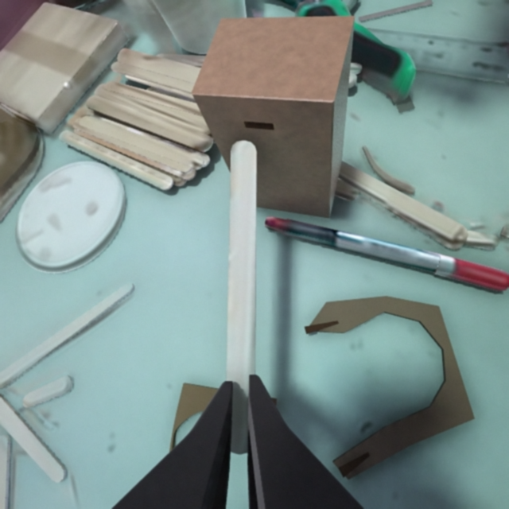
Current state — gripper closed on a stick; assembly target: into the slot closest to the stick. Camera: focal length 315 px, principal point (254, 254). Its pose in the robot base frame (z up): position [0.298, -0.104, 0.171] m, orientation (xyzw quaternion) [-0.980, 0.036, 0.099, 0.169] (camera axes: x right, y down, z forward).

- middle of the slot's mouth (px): (259, 125)
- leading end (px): (243, 141)
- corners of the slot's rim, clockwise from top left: (243, 121), (273, 123), (274, 130), (245, 127)
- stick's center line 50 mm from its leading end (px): (242, 266)
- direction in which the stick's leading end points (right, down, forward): [0.01, -0.98, 0.18]
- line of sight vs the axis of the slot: 53°
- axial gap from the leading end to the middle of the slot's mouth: 5 mm
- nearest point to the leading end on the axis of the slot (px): (255, 137)
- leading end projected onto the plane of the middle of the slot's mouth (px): (247, 130)
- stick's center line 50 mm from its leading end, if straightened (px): (205, 258)
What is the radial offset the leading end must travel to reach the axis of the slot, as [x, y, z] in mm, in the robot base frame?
[5.3, -1.7, 3.3]
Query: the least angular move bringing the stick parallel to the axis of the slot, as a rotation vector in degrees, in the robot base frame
[-9, 3, -13]
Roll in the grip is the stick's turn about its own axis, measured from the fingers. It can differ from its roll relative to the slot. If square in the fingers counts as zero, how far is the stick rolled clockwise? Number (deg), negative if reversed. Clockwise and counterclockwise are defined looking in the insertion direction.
0
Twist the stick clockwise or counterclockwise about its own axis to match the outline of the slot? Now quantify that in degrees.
counterclockwise, 14°
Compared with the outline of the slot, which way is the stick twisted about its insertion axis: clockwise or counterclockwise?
It's twisted clockwise.
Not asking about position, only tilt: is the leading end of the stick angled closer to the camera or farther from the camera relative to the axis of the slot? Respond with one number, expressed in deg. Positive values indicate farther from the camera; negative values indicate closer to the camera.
-3
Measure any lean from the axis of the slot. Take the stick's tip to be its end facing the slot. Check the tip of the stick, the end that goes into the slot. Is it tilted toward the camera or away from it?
Toward the camera
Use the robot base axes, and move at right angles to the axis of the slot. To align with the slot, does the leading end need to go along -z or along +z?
+z
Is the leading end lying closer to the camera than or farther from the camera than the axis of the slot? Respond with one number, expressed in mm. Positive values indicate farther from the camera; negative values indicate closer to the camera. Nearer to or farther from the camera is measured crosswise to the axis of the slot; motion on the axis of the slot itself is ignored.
5
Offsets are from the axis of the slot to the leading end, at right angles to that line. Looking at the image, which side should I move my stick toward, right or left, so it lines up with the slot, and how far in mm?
Right, 4 mm
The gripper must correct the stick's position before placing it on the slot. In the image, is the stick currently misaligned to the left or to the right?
To the left
